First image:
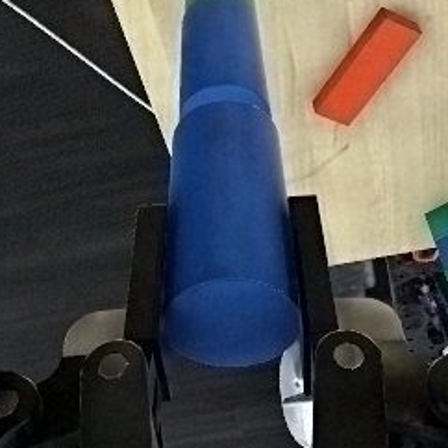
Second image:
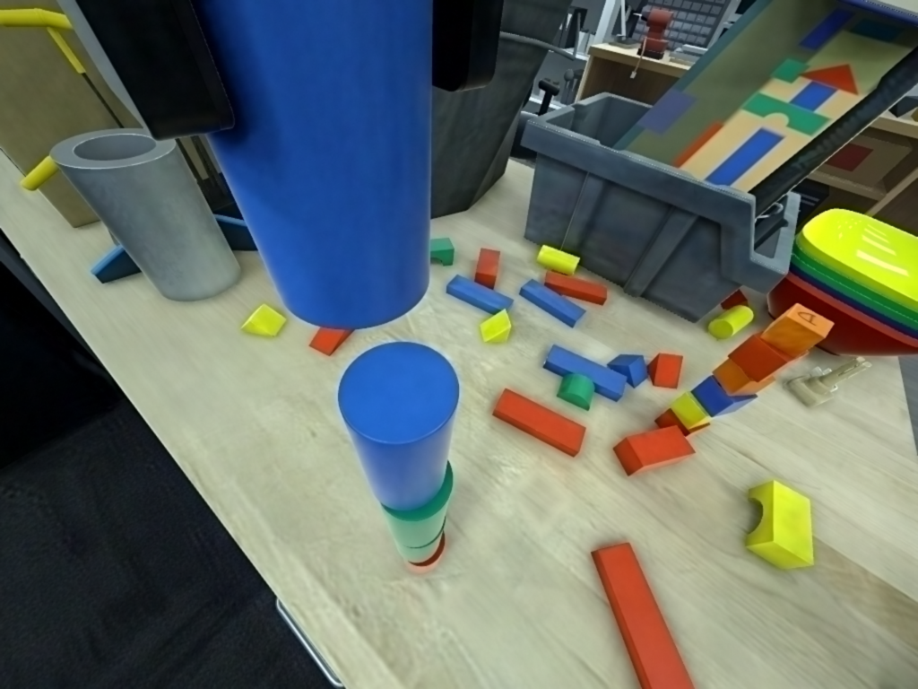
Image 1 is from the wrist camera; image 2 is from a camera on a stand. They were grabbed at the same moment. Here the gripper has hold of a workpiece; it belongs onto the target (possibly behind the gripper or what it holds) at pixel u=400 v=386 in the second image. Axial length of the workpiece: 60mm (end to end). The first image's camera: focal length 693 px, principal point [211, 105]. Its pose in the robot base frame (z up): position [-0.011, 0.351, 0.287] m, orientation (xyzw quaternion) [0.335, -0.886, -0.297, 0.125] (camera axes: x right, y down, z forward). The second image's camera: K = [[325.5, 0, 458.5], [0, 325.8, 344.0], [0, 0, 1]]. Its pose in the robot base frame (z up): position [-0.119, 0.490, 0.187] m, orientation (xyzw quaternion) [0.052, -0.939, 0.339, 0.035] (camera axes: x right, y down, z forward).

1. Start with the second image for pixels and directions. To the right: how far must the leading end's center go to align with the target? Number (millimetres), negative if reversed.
6.2
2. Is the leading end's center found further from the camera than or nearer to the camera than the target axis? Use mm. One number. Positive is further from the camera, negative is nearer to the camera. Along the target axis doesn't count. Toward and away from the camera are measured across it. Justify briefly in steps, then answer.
The second image: leading end at [357, 277], target at [400, 386]
The first image: leading end at [225, 142], target at [225, 122]
Let g be the gap along the axis, d the offset away from the second image's camera, and s the offset to the right in the second image
s ≈ -6.2 mm
In the second image it looks 22.6 mm out along the axis: 0.53 g + 0.84 d + 0.06 s = 22.6
In the first image it looks 5.3 mm out along the axis: 0.63 g - 0.69 d + 0.35 s = 5.3
Solving: g = 24.7 mm, d = 11.7 mm
So: 11.7
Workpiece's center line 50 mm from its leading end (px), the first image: [231, 289]
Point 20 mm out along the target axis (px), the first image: [227, 166]
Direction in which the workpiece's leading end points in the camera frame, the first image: [-0.01, -0.59, 0.80]
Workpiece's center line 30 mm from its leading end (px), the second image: [320, 99]
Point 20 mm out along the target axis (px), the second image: [396, 332]
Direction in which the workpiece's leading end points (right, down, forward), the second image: [-0.08, 0.64, 0.77]
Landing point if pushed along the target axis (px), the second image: [370, 352]
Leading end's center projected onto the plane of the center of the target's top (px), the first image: [222, 89]
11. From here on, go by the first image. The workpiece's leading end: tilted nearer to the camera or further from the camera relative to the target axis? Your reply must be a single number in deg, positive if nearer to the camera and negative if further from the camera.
-1
